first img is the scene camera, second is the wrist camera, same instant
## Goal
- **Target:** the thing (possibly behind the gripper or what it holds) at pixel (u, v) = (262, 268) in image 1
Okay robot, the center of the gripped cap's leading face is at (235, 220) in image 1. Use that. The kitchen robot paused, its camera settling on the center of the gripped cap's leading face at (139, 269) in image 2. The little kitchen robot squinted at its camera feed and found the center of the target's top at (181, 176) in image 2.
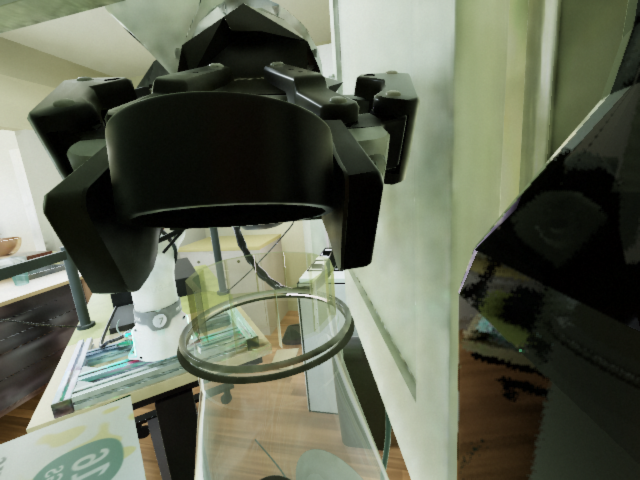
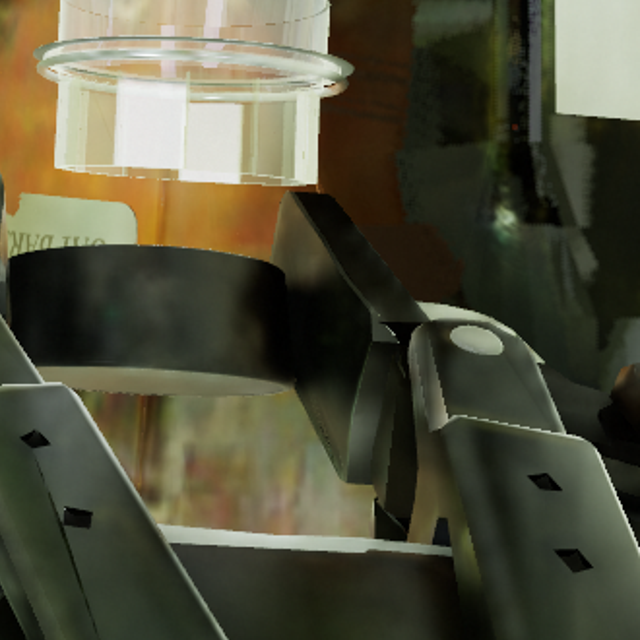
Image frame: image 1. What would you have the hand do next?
Swing the gripped cap's tail end 3° left and 12° closer to the camera, pivoting on its leading end. Move the gripped cap 4 mm right and 9 mm farther from the camera. Then slide it straight on.
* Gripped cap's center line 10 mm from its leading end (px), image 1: (232, 168)
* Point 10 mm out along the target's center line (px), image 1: (257, 225)
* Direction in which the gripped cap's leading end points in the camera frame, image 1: [0.07, 1.00, -0.01]
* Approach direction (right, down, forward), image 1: [0.08, 0.98, 0.20]
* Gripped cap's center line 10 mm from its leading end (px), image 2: (140, 343)
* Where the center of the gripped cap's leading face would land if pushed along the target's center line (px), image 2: (144, 177)
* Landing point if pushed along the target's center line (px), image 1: (244, 282)
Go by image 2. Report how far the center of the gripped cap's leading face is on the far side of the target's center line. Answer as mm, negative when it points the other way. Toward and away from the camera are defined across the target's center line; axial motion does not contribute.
9
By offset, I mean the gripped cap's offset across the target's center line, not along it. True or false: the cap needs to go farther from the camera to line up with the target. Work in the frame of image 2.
False
